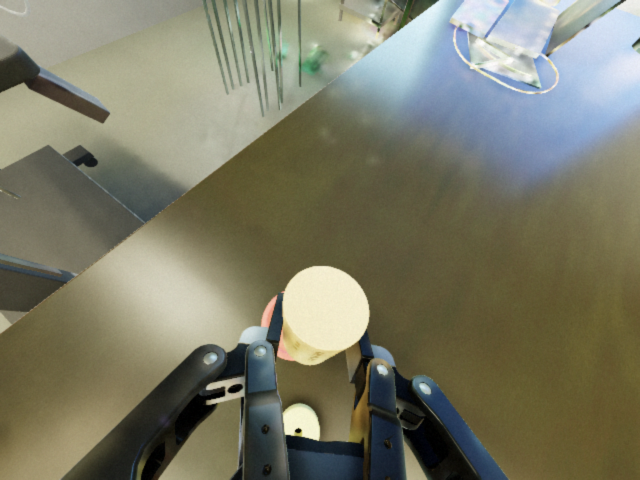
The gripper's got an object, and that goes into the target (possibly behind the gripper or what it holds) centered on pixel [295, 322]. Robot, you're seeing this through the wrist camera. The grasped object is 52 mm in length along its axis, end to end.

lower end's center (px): (309, 334)
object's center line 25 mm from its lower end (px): (316, 321)
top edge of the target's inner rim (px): (297, 293)
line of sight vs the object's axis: 20.0°
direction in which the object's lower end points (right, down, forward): [-0.22, 0.64, 0.73]
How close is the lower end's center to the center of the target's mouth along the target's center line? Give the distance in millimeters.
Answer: Unclear when looking along the axis: probably 15 to 35 mm. A side view would help.
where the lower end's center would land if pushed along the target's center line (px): (308, 334)
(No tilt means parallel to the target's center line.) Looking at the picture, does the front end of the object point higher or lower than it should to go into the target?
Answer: lower
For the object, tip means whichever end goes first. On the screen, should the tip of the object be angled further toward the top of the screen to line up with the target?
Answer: Yes
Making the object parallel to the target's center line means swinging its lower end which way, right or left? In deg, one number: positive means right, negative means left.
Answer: +7.0
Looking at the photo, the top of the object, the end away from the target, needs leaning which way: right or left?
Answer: left
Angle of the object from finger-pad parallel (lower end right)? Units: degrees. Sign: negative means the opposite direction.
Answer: -0.4
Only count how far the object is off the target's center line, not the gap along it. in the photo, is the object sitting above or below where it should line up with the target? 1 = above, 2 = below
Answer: 2
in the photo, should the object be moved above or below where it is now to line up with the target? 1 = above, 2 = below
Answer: 1
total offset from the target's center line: 13.4 mm
